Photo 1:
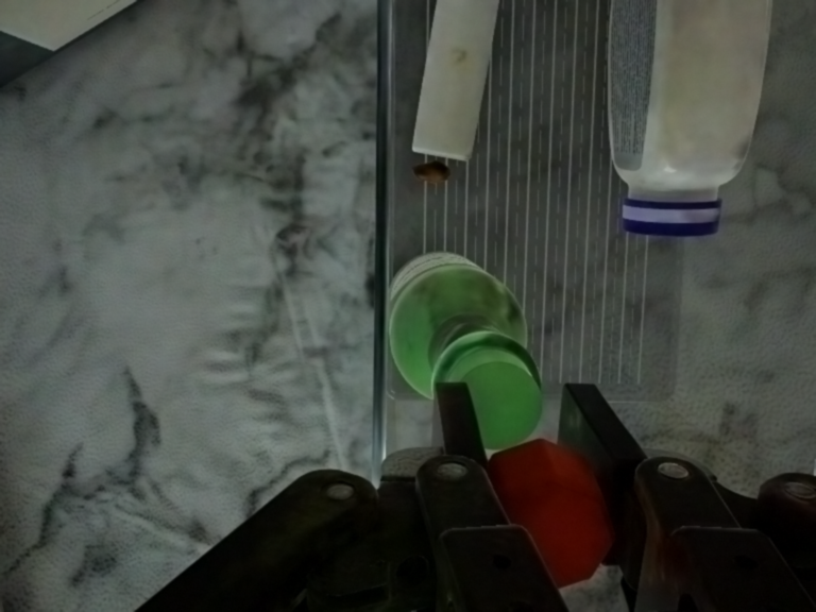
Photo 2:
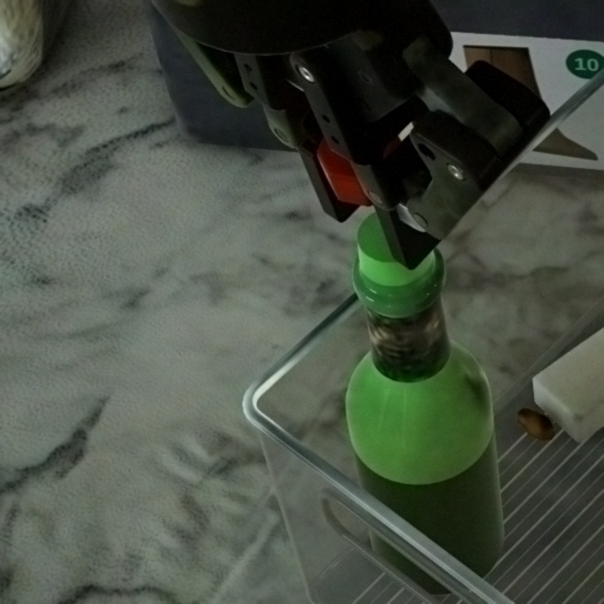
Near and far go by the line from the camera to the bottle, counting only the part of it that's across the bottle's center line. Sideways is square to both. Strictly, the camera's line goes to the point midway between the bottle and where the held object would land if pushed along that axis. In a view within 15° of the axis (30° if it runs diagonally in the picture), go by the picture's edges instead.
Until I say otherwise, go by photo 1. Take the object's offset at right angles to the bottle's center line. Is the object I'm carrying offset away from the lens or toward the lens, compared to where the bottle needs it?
It's offset away from the lens.
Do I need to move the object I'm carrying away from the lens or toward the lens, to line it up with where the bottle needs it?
I need to move it toward the lens.
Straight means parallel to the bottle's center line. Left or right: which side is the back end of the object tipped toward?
Left
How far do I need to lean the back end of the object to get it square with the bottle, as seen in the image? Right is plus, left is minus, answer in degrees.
5°
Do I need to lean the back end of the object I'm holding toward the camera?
Yes.
